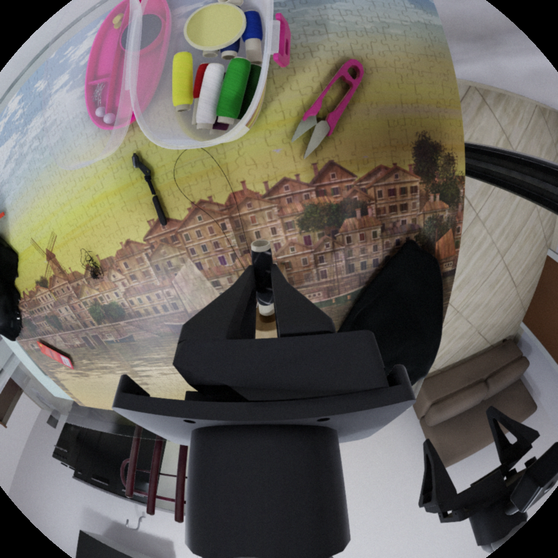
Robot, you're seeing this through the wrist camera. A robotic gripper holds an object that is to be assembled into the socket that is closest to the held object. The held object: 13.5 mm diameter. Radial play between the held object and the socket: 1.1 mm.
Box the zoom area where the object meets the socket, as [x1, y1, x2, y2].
[220, 250, 320, 350]
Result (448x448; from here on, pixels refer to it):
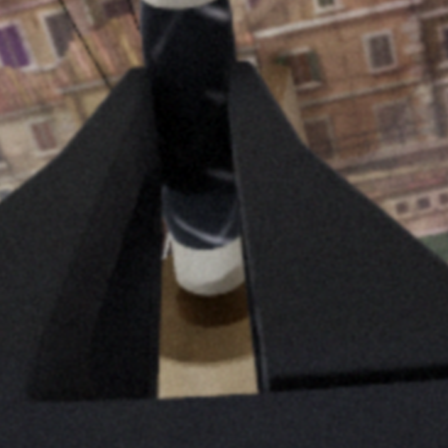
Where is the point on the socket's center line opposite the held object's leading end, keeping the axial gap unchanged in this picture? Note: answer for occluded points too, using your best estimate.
[217, 277]
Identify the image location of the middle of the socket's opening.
[222, 293]
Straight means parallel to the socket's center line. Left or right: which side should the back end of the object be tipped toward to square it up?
Left
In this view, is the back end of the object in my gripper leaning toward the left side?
No
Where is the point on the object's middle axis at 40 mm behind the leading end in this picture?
[189, 49]
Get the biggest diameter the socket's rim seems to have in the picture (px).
98 px
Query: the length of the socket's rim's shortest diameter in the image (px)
62 px
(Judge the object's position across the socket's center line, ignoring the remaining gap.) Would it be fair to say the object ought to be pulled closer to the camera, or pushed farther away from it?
pulled
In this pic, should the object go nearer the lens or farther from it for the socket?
Nearer
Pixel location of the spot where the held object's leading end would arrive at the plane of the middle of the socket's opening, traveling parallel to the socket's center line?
[217, 287]
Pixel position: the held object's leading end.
[212, 271]
